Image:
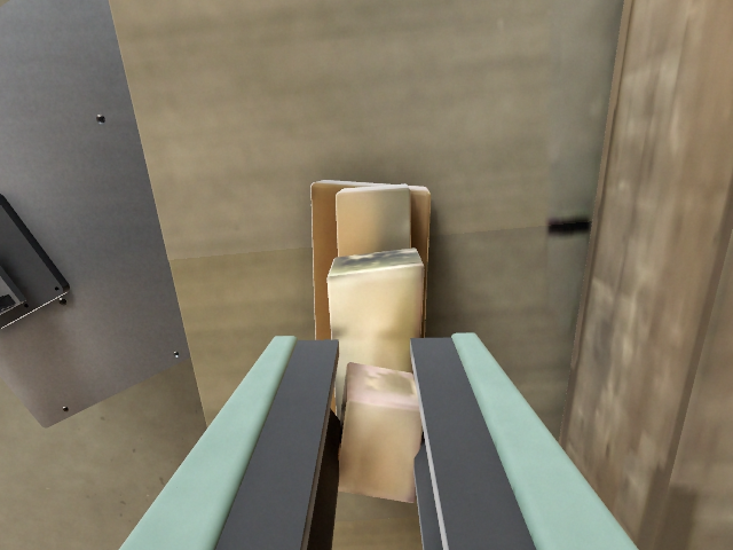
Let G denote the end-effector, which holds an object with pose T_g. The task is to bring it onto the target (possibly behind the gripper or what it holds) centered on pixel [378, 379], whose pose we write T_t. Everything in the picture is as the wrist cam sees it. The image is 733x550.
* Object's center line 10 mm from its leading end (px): (379, 444)
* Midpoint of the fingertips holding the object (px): (375, 396)
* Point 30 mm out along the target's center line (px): (379, 495)
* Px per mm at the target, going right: 4.9
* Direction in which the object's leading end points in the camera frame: [0.02, -0.28, 0.96]
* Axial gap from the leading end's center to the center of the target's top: 3 mm
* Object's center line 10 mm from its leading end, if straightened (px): (378, 444)
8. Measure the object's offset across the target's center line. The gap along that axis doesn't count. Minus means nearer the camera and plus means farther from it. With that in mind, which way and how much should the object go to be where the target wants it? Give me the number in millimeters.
-6 mm
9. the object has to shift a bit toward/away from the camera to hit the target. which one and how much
toward, 6 mm
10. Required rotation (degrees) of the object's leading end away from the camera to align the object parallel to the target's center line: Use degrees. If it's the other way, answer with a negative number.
0
